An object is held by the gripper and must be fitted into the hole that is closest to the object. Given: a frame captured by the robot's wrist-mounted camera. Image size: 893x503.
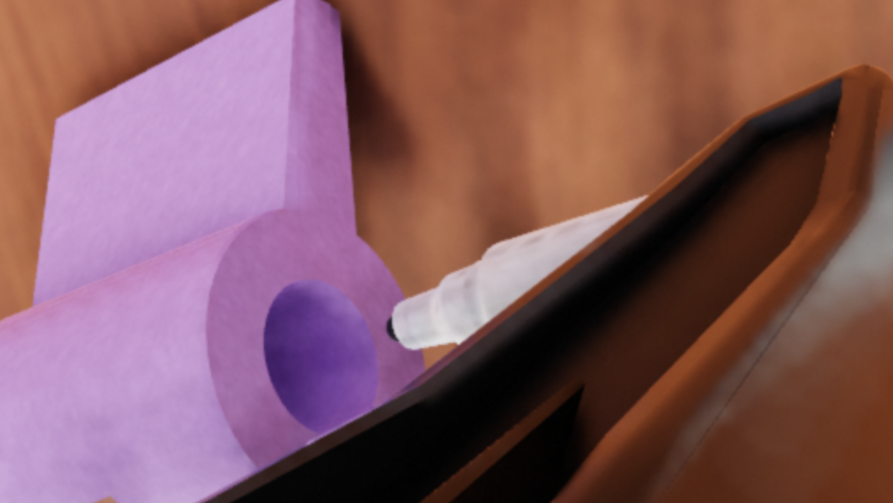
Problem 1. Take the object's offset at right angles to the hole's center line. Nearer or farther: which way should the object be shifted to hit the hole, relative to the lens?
Nearer

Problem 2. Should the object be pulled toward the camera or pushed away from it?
pulled

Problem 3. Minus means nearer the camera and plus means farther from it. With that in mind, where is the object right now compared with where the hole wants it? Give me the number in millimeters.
+5.1 mm
